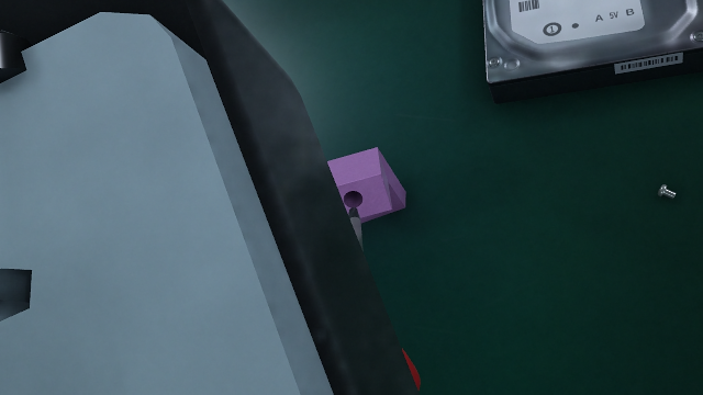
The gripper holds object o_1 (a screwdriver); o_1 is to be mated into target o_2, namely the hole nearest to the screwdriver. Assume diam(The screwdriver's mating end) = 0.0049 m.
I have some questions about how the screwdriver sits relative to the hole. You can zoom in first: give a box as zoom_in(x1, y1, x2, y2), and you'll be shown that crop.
zoom_in(280, 140, 390, 250)
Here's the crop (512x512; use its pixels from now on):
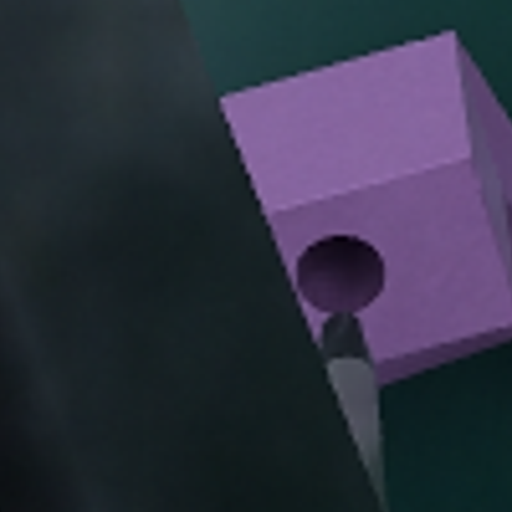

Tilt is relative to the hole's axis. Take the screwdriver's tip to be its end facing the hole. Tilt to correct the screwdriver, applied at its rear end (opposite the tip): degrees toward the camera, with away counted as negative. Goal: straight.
-6°

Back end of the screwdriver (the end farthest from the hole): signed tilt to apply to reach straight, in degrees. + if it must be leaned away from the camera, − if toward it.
6°

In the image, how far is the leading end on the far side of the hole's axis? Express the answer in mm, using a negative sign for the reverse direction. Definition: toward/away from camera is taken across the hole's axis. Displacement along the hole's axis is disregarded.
-8

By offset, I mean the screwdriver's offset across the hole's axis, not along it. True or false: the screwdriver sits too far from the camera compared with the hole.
False

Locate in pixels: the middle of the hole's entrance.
[340, 274]

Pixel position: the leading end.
[342, 316]

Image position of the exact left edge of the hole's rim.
[294, 277]

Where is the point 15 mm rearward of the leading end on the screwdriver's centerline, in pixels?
[345, 389]

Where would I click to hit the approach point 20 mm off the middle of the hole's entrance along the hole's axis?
[346, 383]

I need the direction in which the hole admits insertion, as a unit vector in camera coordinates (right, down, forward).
[-0.02, -0.47, 0.88]

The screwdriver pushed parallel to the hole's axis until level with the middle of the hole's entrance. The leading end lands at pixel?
[336, 200]
